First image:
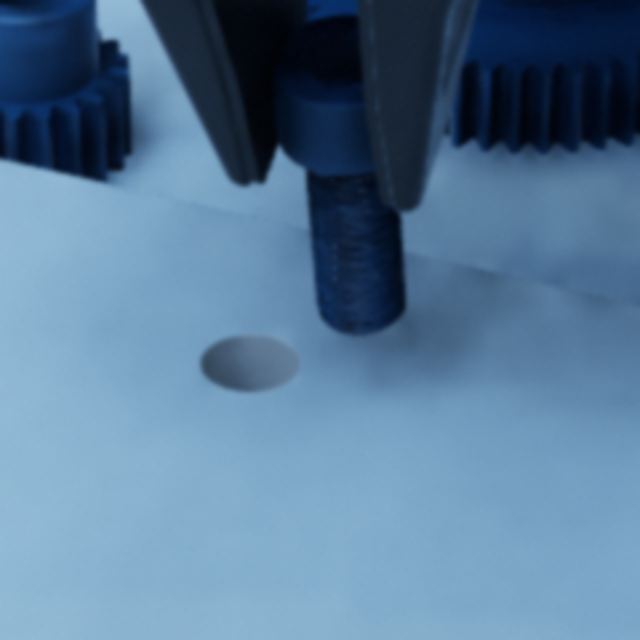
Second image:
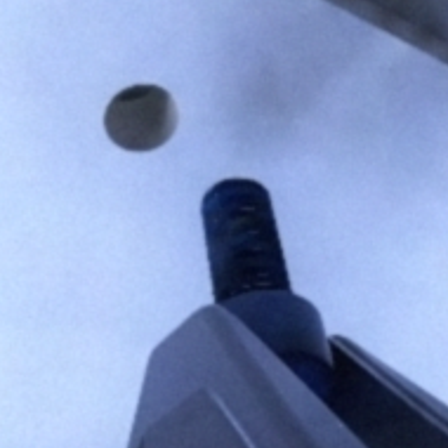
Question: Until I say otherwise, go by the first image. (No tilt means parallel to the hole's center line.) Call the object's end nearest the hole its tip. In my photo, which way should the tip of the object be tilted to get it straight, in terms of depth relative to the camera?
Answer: Toward the camera

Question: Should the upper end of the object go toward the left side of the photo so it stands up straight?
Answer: No

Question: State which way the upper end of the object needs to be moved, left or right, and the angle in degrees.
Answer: Right, 4 degrees

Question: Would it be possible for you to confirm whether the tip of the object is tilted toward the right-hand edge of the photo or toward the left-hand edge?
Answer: It is tilted toward the right-hand edge.

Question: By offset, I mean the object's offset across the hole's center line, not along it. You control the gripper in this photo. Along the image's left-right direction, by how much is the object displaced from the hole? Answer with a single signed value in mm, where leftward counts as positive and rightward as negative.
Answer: -10.1 mm

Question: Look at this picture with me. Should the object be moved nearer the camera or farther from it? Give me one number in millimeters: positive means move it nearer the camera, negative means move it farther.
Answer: -5.1 mm

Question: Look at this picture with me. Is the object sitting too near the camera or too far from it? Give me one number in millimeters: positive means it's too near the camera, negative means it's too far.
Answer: +5.1 mm
